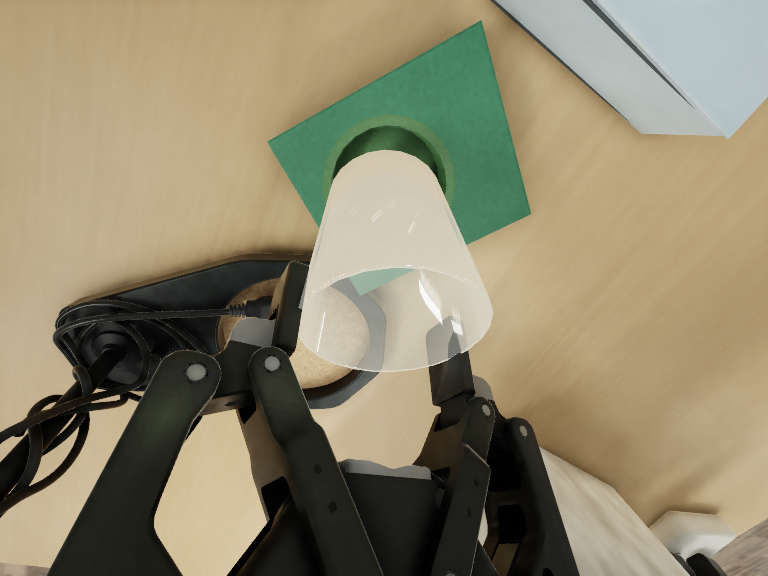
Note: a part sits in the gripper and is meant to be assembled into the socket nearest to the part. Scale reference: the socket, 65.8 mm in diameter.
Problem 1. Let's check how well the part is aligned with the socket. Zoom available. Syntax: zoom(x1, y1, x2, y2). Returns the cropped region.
zoom(200, 0, 580, 380)
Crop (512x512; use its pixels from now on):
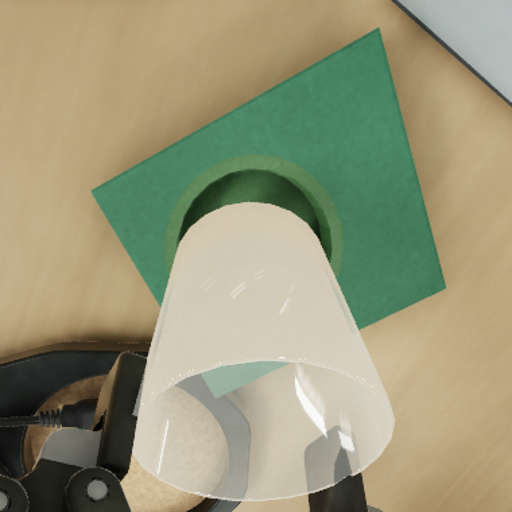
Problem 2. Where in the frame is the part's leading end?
[249, 274]
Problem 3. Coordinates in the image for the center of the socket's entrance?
[255, 256]
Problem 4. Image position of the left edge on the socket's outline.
[176, 257]
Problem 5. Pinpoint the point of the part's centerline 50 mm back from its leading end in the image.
[255, 366]
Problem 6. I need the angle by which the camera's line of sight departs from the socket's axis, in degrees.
12 deg
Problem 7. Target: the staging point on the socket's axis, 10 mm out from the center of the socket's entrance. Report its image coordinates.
[257, 260]
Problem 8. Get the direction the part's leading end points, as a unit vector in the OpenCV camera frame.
[-0.04, -0.77, 0.63]
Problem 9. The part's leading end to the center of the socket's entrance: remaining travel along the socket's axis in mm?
Can't tell exactly when looking along the axis: roughly 7 to 27 mm. A look from the side would help.
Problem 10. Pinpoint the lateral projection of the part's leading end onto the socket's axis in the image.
[258, 261]
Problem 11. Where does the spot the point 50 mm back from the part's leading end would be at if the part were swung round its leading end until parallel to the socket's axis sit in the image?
[265, 310]
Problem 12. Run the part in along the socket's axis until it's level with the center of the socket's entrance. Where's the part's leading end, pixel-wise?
[246, 267]
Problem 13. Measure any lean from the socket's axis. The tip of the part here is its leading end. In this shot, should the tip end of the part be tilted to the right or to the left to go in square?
It should be tilted to the left.
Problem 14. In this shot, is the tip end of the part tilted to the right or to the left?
It's tilted to the right.
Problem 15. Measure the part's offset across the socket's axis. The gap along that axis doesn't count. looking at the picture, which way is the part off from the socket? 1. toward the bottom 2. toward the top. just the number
1
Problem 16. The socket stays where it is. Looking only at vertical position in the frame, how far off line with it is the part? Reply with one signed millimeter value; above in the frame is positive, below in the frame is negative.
-5 mm
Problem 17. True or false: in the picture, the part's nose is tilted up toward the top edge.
True
